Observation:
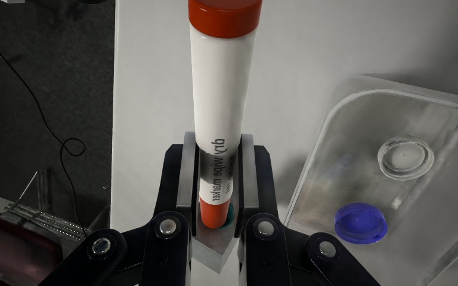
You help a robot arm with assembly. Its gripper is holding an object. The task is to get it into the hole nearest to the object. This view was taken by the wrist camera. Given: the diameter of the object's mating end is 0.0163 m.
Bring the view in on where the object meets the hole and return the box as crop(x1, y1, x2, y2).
crop(160, 160, 270, 270)
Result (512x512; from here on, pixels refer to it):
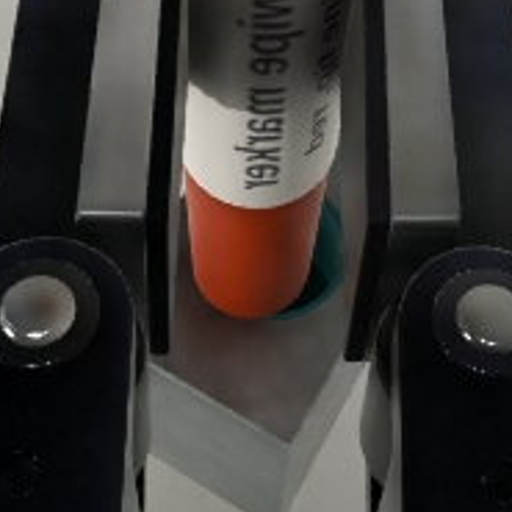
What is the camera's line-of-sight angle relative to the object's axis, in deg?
23°
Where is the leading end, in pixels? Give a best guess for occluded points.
(251, 263)
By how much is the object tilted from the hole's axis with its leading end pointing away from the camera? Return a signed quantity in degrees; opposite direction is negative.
0
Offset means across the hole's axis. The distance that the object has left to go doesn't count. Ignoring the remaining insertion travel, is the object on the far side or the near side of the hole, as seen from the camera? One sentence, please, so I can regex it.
It is on the near side.
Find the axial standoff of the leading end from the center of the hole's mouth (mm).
2 mm
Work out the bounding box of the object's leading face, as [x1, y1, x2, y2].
[193, 209, 308, 320]
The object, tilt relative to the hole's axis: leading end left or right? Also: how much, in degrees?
0°
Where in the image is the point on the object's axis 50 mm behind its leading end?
(261, 67)
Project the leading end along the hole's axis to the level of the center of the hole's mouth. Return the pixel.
(250, 268)
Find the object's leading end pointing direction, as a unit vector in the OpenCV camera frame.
[-0.06, 0.61, 0.79]
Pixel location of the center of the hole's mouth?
(273, 245)
